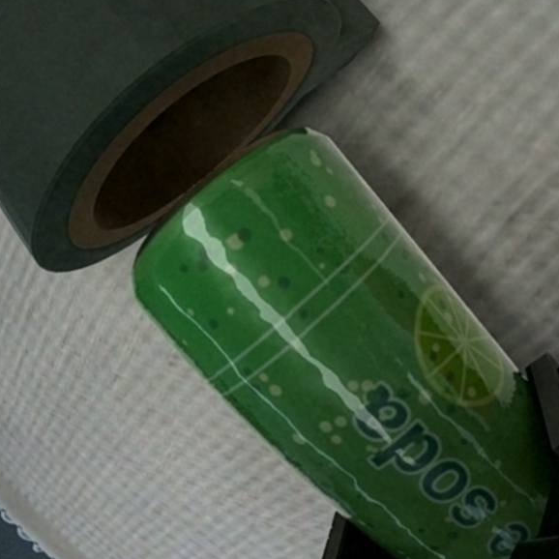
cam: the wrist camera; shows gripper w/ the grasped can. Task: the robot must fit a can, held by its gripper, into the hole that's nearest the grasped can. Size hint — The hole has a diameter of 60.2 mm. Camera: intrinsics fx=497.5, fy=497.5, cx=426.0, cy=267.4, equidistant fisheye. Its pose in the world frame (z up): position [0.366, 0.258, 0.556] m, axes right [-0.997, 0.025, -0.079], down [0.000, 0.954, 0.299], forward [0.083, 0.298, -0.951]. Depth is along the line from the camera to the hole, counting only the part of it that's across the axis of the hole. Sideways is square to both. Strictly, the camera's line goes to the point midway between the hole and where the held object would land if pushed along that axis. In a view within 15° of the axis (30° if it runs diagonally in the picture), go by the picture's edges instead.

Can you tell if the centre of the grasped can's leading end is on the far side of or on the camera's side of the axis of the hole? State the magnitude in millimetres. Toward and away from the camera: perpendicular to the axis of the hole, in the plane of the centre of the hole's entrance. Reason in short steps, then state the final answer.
Leading end at (214, 197), hole at (194, 145)
Gap along the axis ≈ 14.6 mm
Pushed straight in, it lands at (175, 150)
Its miss has a component of 9.2 px towards the camera
Scale that way ≈ 1.28 px/mm
Offset = 9.2 / 1.28 = 7.2 mm
Answer: 7.2 mm to the camera's side
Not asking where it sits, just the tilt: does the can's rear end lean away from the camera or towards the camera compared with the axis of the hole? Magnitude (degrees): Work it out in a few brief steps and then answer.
If it were straight, the can would be seen about 78° from end-on
It's seen about 80° from end-on
Its rear end leans 80 - 78 = 2° away from the camera, so its leading end points towards the camera
Answer: 2 degrees away
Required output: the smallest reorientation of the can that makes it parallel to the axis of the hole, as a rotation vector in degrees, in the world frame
[0, 0, 1]
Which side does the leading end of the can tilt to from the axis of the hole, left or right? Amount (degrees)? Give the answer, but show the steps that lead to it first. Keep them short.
Leading end at (214, 197)
50 mm back along its center line: (357, 364)
If it were straight, that would be at (360, 363)
The difference has a component of 3.2 px left
At about 4.31 px/mm, that's 3.2 / 4.31 = 0.7 mm
Its rear end leans asin(0.7 / 50) = 1° that way, so its leading end points right
Answer: 1 degree right
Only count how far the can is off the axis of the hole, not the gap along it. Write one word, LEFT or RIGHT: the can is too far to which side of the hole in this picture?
LEFT
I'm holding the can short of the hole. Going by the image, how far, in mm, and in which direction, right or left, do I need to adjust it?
4.1 mm, right
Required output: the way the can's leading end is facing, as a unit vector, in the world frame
[0.60, -0.80, 0.01]
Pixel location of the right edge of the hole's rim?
(291, 70)
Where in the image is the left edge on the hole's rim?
(104, 229)
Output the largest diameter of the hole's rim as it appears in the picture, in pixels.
252
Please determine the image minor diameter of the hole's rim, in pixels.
76
